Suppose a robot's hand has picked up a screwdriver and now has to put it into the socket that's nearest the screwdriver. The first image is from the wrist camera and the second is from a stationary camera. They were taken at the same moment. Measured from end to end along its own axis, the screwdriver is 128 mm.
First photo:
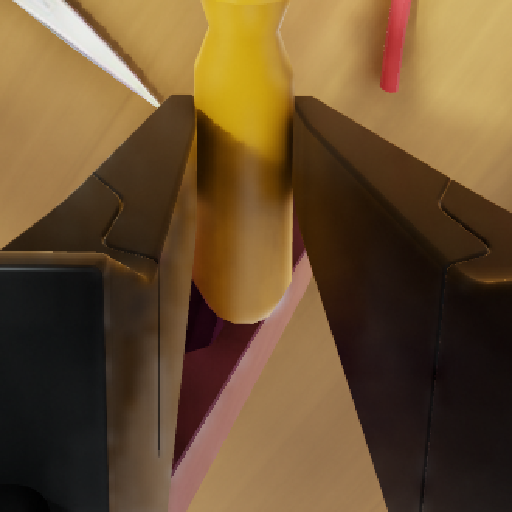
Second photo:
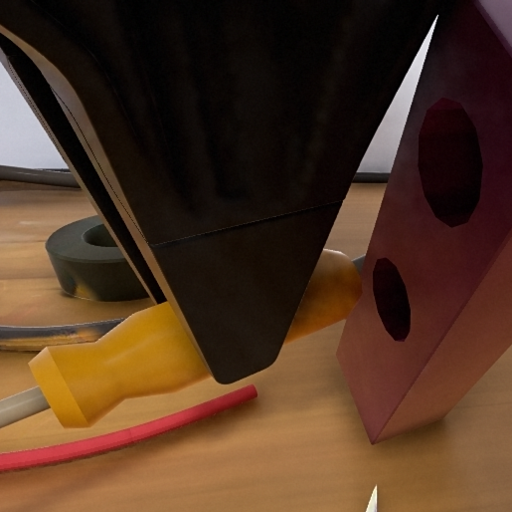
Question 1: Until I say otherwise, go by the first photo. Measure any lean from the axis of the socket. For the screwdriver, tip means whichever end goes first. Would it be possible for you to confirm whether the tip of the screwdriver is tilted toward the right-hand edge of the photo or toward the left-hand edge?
It is tilted toward the right-hand edge.
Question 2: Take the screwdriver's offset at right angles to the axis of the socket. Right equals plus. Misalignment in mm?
11 mm
